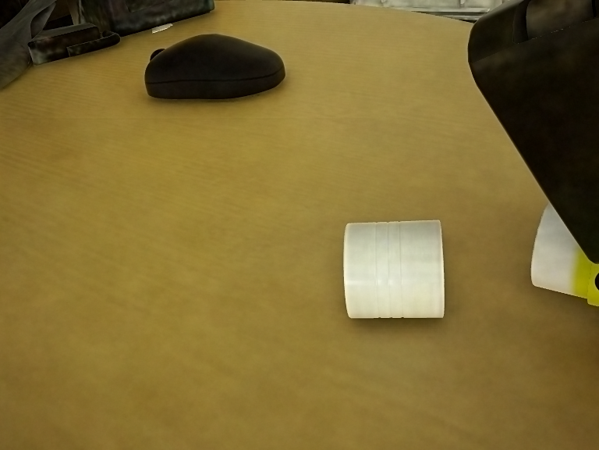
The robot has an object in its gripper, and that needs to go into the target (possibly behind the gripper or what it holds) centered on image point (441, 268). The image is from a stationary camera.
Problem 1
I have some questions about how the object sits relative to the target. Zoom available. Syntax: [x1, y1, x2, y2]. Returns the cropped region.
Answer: [329, 110, 599, 380]
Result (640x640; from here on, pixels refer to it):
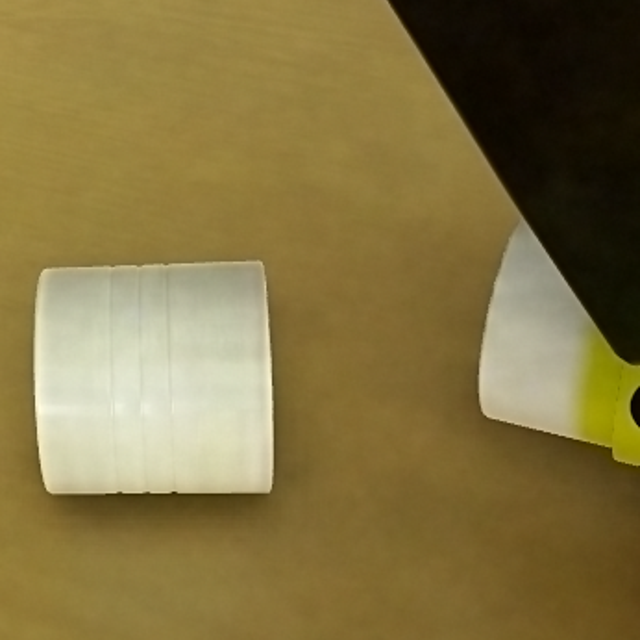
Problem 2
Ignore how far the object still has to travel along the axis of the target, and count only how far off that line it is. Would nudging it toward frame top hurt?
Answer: Yes
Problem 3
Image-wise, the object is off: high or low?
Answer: High
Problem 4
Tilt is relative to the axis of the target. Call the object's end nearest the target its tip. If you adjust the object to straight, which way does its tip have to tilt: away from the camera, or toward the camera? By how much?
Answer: Toward the camera, 22 degrees
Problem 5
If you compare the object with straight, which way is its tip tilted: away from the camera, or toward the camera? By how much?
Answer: Away from the camera, 22 degrees
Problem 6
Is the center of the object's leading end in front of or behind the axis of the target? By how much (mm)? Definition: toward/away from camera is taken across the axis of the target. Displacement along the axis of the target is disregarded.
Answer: Unclear from this view: somewhere between 13.0 mm in front and 6.0 mm behind. I'd look again from closer, or from another side.
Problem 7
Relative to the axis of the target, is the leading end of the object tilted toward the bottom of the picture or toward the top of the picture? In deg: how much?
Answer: 14° up
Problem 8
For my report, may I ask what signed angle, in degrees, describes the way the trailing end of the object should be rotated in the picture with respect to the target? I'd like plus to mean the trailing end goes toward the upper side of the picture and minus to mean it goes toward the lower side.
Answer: +14°
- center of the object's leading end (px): (511, 309)
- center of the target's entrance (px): (265, 375)
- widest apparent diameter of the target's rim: 214 px
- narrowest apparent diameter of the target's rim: 10 px
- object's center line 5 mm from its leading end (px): (554, 318)
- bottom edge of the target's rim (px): (269, 483)
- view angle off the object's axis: 79°
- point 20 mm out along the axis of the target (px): (429, 372)
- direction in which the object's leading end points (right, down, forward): [-0.82, -0.20, 0.53]
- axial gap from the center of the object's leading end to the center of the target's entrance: 29.0 mm
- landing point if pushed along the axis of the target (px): (265, 316)
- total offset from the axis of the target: 8.9 mm
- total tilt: 26°
